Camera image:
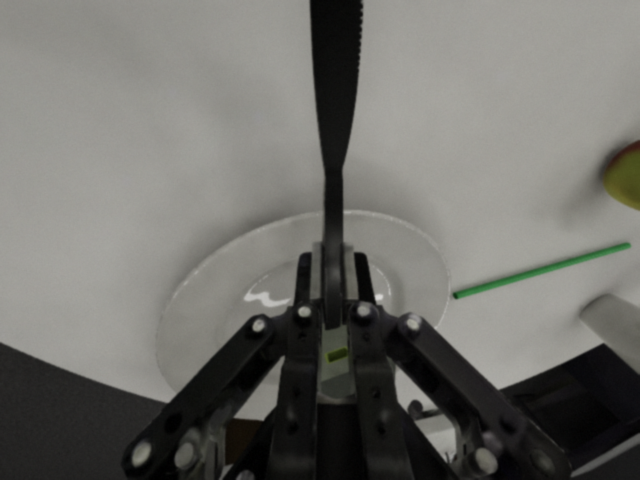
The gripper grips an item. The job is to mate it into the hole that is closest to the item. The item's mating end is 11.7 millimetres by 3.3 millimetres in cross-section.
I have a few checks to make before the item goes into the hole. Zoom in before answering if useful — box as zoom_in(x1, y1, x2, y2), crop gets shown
zoom_in(280, 270, 390, 380)
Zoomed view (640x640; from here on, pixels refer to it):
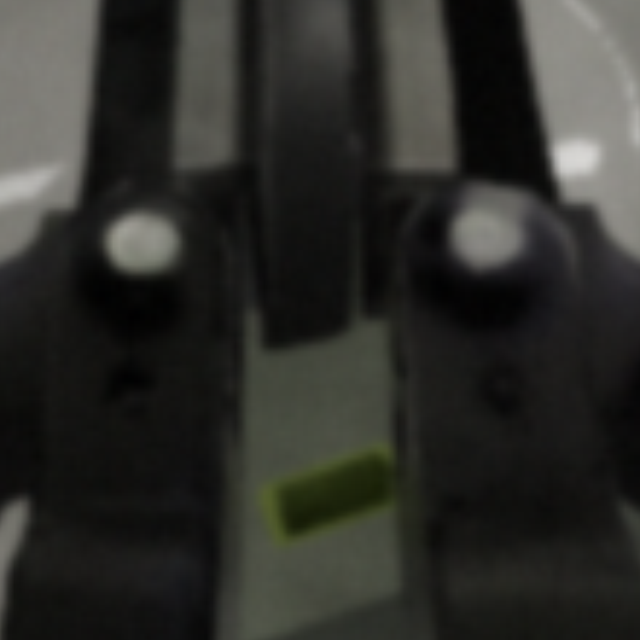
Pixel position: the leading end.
(303,333)
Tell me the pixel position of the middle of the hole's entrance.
(335,493)
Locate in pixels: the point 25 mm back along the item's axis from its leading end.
(303,196)
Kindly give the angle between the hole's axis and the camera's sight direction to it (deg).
31
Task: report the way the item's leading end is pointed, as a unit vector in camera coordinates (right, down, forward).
[0.03, 0.80, 0.60]
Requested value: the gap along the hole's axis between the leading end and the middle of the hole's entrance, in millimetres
34
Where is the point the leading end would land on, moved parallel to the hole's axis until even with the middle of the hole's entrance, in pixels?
(334,493)
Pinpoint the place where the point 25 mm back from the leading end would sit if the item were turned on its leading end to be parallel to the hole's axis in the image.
(276,193)
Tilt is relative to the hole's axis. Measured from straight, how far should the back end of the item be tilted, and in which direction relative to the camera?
2°, away from the camera
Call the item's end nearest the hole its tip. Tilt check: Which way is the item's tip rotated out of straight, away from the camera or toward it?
The tip is rotated 2° away from the camera.
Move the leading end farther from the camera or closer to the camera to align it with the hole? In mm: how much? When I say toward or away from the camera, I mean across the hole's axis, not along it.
0 mm
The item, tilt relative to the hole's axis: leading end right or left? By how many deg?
7° left
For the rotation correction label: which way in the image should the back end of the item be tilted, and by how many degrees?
Left, 7°
